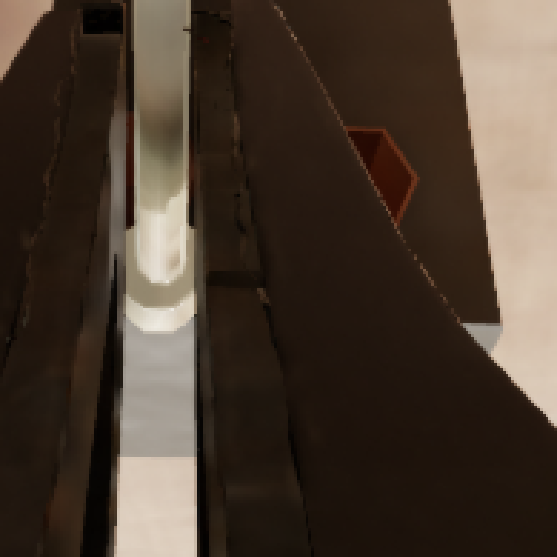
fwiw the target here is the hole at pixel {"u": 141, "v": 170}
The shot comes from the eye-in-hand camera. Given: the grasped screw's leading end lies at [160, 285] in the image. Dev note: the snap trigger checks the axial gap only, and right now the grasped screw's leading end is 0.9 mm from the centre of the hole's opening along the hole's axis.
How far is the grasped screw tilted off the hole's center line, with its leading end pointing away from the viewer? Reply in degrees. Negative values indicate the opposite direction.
-6

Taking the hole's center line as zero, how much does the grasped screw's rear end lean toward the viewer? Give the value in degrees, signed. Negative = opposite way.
-6

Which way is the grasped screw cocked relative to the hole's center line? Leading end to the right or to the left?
right

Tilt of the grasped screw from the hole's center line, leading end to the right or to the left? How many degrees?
5° right

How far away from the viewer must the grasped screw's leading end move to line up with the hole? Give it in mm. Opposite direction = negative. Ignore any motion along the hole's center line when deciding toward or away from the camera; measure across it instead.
+8

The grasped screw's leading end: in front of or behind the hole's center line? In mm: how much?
8 mm in front

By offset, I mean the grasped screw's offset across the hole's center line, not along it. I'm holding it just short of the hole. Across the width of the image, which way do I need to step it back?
To the left.

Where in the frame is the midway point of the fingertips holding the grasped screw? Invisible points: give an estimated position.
[160, 82]

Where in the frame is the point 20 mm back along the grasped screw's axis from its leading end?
[162, 109]

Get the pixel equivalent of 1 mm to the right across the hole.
13.1

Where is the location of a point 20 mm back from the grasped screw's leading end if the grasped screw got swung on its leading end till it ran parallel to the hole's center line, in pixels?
[183, 145]

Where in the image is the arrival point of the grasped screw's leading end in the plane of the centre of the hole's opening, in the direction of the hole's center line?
[159, 291]
